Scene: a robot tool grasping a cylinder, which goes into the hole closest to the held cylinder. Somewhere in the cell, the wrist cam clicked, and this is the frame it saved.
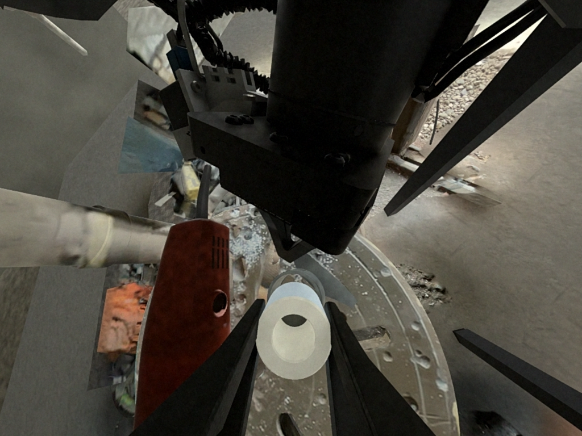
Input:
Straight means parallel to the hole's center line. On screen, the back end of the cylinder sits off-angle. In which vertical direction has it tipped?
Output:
Down
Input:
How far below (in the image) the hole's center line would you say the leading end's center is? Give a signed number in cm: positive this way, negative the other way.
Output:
0.36
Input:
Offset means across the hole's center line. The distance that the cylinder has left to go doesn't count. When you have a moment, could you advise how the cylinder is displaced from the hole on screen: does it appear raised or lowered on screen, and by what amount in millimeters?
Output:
Lowered, 3.6 mm
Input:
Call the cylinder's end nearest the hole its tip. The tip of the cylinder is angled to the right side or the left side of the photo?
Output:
It is angled to the left side.
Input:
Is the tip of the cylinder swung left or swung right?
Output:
It's swung left.
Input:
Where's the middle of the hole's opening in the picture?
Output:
(293, 300)
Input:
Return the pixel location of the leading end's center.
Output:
(294, 309)
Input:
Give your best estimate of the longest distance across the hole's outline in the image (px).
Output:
56 px
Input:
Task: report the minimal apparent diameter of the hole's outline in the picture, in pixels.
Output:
48 px
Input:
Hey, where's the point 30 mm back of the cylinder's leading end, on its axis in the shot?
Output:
(293, 335)
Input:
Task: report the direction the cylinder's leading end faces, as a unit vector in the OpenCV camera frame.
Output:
[0.03, 0.15, 0.99]
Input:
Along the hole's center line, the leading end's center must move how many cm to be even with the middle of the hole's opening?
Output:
0.81 cm
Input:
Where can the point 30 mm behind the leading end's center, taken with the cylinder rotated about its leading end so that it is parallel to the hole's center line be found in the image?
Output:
(277, 327)
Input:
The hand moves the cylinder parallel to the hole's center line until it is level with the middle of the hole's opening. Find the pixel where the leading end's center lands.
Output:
(297, 306)
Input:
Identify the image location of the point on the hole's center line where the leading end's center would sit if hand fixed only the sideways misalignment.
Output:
(289, 303)
